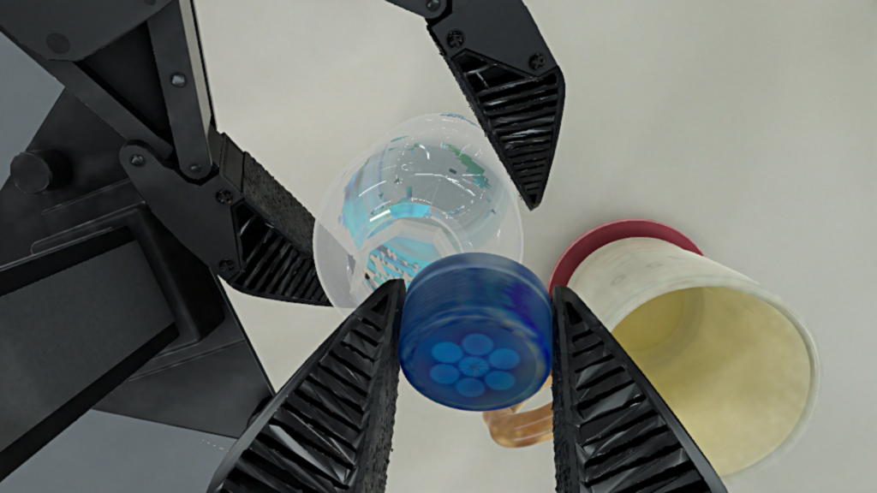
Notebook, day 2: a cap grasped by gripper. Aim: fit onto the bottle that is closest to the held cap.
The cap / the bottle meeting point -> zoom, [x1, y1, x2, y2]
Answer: [240, 83, 650, 493]
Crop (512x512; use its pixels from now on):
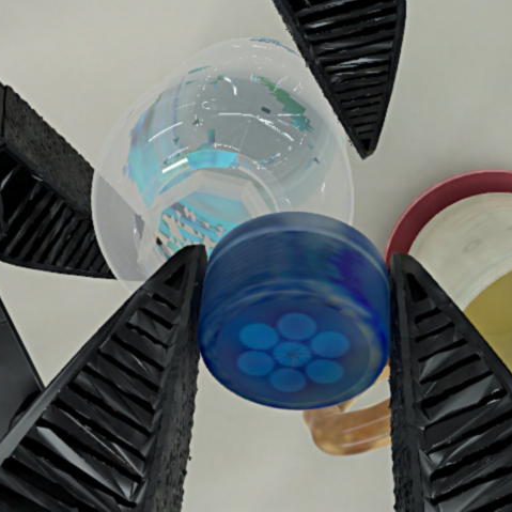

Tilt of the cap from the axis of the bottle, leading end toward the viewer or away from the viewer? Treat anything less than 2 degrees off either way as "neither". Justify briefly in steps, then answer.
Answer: Leading end at x=296, y=280
10 mm back along its center line: x=294, y=323
If it were straight, that would be at x=297, y=300
The difference has a component of 24.9 px away from the viewer
At about 5.87 px/mm, that's 24.9 / 5.87 = 4.2 mm
Its tail end leans asin(4.2 / 10) = 25° that way, so its leading end points toward the viewer
Answer: Toward

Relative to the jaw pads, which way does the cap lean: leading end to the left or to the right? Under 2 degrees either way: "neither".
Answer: neither

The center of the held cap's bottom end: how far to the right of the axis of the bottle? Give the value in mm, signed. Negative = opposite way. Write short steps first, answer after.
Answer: Leading end at x=296, y=280, bottle at x=206, y=251
Gap along the axis ≈ 7.6 mm
Pushed straight on, it lands at x=295, y=266
Its miss has a component of 90.9 px to the right
Scale that way ≈ 5.52 px/mm
Offset = 90.9 / 5.52 = 16.5 mm
Answer: 16.5

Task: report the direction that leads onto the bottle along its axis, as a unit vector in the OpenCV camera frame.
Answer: [0.05, -0.23, 0.97]

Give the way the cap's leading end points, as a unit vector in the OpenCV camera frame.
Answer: [0.09, -0.62, 0.78]

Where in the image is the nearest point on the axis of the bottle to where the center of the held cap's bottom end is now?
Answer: x=201, y=264

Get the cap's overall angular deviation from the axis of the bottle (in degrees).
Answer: 25
